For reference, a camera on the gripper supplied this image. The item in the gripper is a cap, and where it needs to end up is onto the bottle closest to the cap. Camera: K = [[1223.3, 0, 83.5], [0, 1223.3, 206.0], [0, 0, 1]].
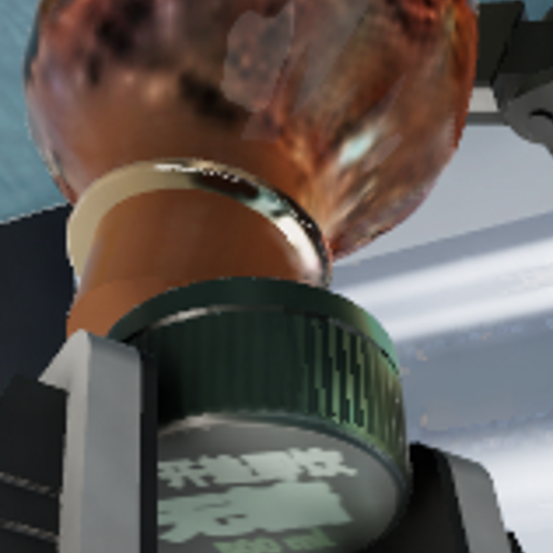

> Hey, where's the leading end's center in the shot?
(244, 369)

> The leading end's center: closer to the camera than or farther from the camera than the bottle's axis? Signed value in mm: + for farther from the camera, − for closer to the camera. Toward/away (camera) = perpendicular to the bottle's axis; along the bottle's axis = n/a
-10.8

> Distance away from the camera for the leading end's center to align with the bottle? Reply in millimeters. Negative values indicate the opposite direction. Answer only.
10.8

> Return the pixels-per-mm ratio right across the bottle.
8.7

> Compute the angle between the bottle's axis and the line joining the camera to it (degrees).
53°

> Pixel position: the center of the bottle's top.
(172, 351)

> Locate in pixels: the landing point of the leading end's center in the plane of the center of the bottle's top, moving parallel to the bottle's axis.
(255, 308)

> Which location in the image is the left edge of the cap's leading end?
(95, 358)

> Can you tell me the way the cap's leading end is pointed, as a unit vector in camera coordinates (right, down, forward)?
[0.06, -0.73, 0.68]

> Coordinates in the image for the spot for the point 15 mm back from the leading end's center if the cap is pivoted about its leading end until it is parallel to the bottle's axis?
(221, 495)

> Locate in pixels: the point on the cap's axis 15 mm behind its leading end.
(249, 500)

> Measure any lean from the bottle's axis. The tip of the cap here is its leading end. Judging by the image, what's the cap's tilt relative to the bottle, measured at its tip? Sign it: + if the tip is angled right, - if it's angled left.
-10°

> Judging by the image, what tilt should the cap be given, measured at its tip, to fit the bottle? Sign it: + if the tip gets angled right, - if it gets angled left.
10°

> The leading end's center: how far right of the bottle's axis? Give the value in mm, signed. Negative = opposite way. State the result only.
8.1

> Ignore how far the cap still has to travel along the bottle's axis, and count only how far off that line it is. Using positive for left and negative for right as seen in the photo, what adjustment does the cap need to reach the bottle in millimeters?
+8.1 mm
